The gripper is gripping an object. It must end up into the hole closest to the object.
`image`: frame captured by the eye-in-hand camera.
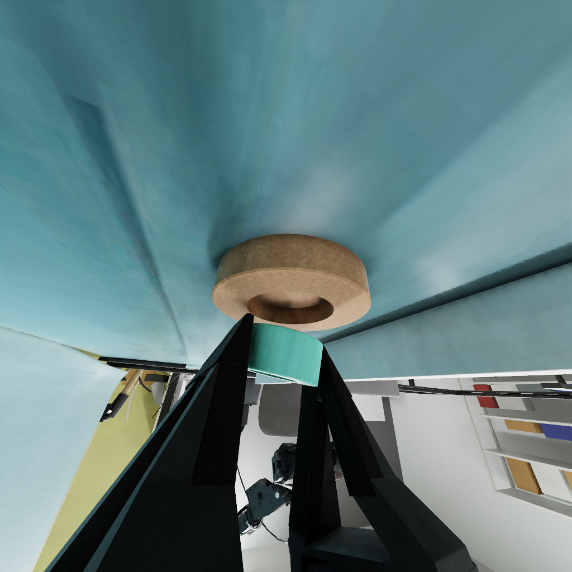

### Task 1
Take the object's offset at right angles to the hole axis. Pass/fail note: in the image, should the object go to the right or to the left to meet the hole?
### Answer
To the right

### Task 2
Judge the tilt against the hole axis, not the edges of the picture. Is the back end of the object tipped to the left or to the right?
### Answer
left

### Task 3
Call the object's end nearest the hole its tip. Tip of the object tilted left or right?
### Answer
Right

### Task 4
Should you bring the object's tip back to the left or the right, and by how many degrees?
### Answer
The left, 9.5°

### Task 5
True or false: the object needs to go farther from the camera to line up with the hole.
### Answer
False
